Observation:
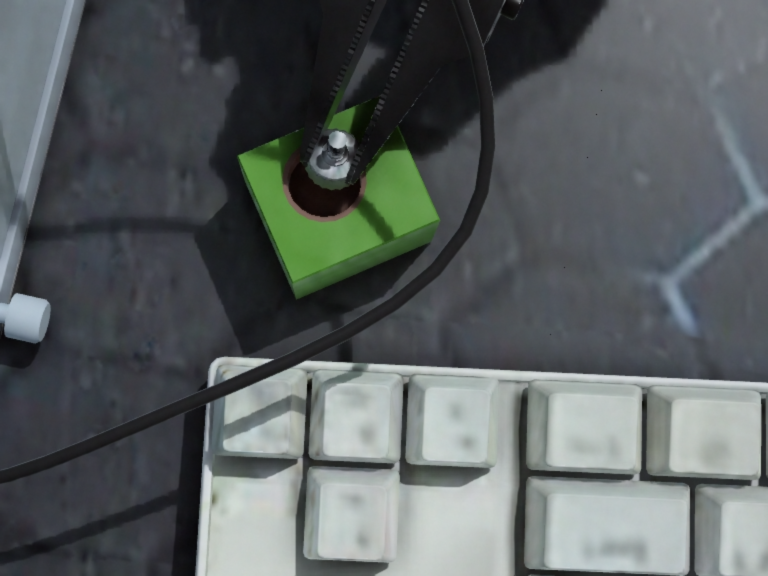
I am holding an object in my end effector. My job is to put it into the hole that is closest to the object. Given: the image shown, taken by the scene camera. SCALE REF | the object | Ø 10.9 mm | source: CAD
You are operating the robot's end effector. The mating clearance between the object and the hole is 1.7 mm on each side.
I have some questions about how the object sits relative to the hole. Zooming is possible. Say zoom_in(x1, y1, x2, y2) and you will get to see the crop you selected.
zoom_in(260, 70, 420, 230)
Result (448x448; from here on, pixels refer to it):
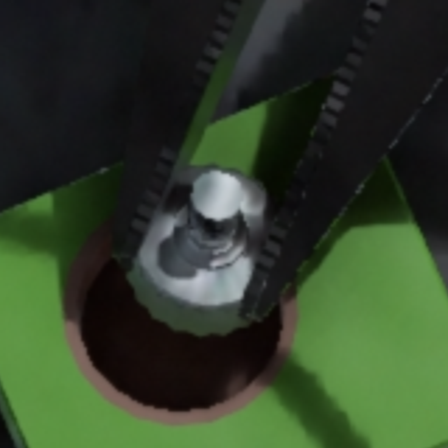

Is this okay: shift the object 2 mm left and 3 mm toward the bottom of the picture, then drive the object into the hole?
Not yet. Tilt the object's rear end 4.1° left and 9.8° toward the bottom of the picture, pivoting on its leading end. Then make that move, and push it straight in.

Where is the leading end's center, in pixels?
(203,264)

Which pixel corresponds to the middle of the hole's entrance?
(180,309)

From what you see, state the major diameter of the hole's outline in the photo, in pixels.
207 px

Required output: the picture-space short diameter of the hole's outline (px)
201 px

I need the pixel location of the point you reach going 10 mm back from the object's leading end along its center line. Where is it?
(214,211)

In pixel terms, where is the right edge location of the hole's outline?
(284,309)

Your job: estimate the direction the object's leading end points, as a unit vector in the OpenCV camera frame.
[-0.10, 0.28, 0.95]

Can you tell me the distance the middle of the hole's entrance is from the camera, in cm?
30.0 cm

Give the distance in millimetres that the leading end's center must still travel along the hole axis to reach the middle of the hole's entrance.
Hard to tell when looking along the axis: probably 0 to 16 mm. A look from the side would settle it.

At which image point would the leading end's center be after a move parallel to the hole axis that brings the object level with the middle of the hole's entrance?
(204,273)
